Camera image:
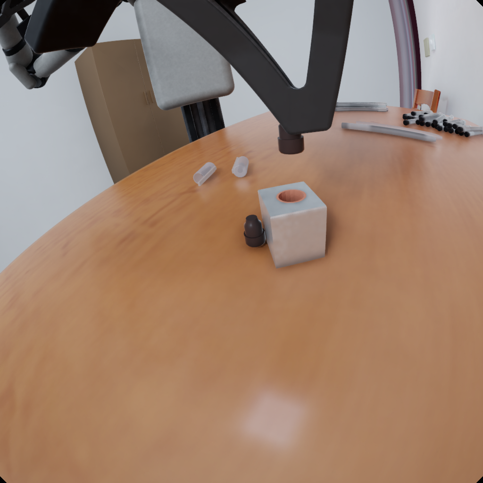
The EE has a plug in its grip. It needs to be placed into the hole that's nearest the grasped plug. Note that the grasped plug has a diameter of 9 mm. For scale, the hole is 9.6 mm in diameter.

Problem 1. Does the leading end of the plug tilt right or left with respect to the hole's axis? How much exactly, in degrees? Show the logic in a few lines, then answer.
Leading end at (291, 152)
10 mm back along its center line: (289, 124)
If it were straight, that would be at (288, 124)
The difference has a component of 0.5 px right
At about 2.93 px/mm, that's 0.5 / 2.93 = 0.2 mm
Its top leans asin(0.2 / 10) = 1° that way, so its leading end points left
Answer: Left, 1°
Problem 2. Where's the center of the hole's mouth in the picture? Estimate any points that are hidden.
(291, 195)
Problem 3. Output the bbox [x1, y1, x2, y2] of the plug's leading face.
[279, 148, 304, 155]
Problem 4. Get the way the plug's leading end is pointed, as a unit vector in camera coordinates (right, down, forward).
[0.16, 0.79, 0.59]
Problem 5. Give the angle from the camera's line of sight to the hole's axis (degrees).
63°
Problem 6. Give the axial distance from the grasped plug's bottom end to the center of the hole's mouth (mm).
16.5 mm
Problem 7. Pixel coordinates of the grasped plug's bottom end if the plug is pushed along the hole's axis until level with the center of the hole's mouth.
(295, 193)
